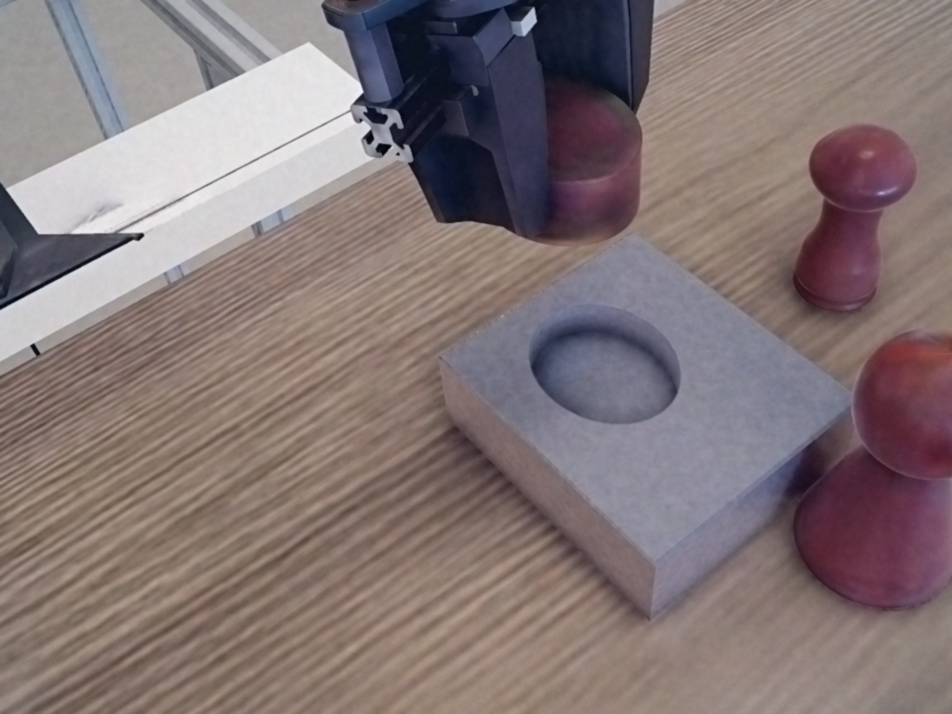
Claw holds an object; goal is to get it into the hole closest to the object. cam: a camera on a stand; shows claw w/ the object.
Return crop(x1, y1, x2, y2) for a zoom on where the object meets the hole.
crop(350, 50, 830, 530)
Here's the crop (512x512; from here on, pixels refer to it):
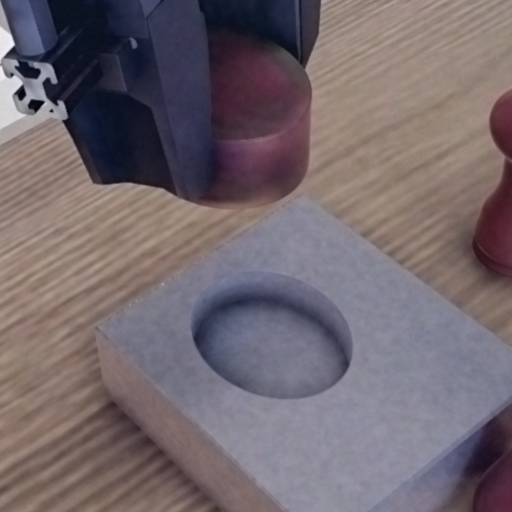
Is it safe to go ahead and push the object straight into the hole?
Not yet. Shift the object 11.3 mm to the right and 4.4 mm toward the viewer. Then slide it straight in.
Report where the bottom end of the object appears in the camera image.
x=220, y=150
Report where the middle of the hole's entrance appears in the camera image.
x=270, y=332
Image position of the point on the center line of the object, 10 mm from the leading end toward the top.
x=219, y=112
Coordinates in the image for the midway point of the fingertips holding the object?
x=213, y=121
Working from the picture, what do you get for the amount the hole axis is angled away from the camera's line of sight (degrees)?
39.4
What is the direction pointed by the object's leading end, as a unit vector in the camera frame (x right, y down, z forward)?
[0.07, 0.65, 0.75]
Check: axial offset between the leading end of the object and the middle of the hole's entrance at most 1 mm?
no
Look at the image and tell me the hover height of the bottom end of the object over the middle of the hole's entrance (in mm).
55.0
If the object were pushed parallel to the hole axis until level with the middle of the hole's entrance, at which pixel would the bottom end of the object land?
x=224, y=318
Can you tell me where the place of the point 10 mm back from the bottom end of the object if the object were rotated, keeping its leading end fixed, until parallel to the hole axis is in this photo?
x=219, y=113
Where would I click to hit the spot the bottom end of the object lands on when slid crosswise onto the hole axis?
x=274, y=163
